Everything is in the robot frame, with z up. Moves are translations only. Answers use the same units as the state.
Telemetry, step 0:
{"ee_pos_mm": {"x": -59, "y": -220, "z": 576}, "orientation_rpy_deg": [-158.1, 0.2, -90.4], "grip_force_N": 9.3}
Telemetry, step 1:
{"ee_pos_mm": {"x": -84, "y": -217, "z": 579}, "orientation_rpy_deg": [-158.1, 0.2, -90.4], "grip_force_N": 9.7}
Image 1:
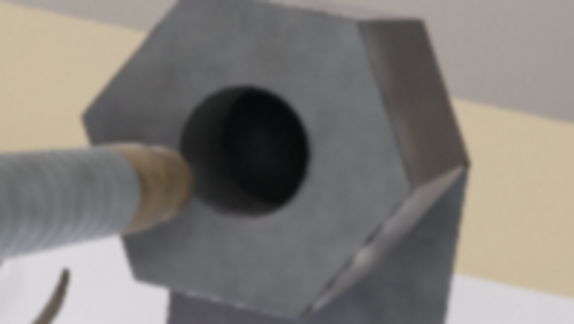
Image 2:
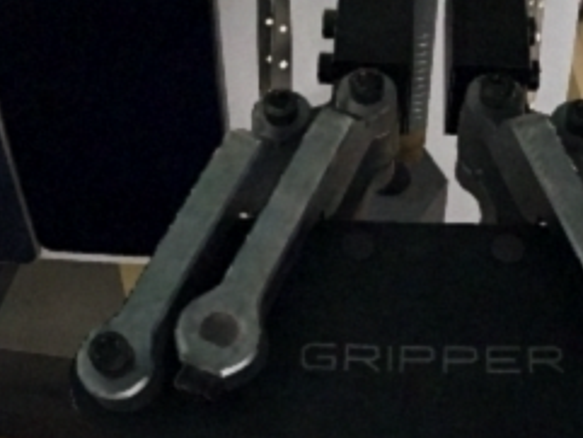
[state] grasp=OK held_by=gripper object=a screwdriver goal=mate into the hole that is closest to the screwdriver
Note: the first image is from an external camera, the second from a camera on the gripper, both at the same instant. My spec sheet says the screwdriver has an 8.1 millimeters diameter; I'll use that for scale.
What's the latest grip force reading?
9.7 N
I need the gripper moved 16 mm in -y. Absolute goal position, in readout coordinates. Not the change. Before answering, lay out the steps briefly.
Now at {"x": -84, "y": -217, "z": 579}
Move by {"x": 0, "y": -16, "z": 0}
x: -84 + 0 = -84
y: -217 - 16 = -233
z: 579 + 0 = 579
Final answer: {"x": -84, "y": -233, "z": 579}
